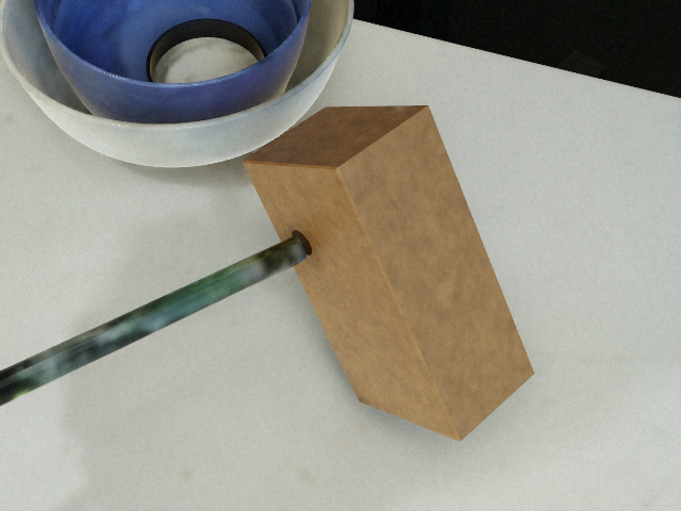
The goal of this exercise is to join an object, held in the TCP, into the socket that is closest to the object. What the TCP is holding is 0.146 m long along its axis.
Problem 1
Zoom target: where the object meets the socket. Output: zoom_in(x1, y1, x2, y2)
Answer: zoom_in(200, 210, 320, 330)
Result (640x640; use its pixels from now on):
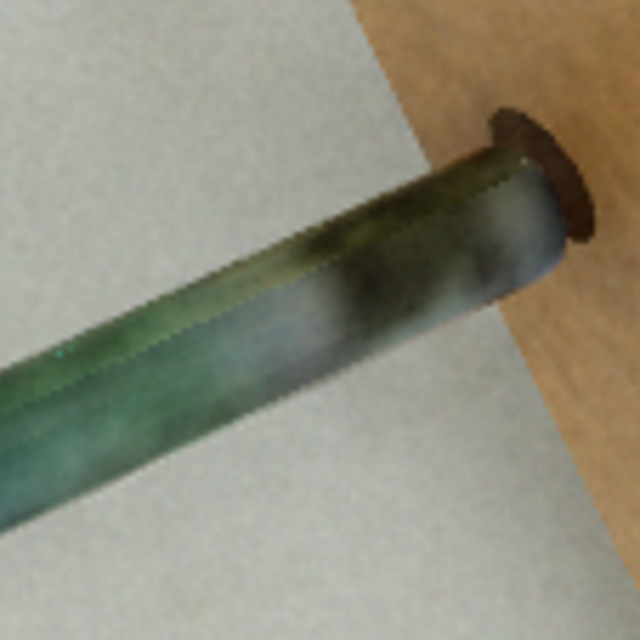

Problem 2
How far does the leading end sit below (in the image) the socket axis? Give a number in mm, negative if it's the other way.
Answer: 1

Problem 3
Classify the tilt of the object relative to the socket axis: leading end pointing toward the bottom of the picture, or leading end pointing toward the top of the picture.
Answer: Down

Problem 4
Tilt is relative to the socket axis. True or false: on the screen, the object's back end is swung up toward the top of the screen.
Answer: True

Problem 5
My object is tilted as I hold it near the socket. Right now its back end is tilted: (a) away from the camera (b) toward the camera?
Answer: b

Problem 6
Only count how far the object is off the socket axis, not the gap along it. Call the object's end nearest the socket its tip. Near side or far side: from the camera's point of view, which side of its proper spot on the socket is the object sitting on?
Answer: Far side

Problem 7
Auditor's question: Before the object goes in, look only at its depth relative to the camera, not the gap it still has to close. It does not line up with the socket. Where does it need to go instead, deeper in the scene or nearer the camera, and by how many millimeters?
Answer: Nearer the camera, 2 mm
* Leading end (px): (534, 203)
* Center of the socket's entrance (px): (542, 175)
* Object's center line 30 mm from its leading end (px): (111, 400)
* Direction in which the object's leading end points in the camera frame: [0.75, -0.37, 0.55]
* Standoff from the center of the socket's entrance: 1 mm
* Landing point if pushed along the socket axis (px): (544, 196)
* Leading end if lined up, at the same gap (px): (532, 182)
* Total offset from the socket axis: 2 mm
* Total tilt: 12°
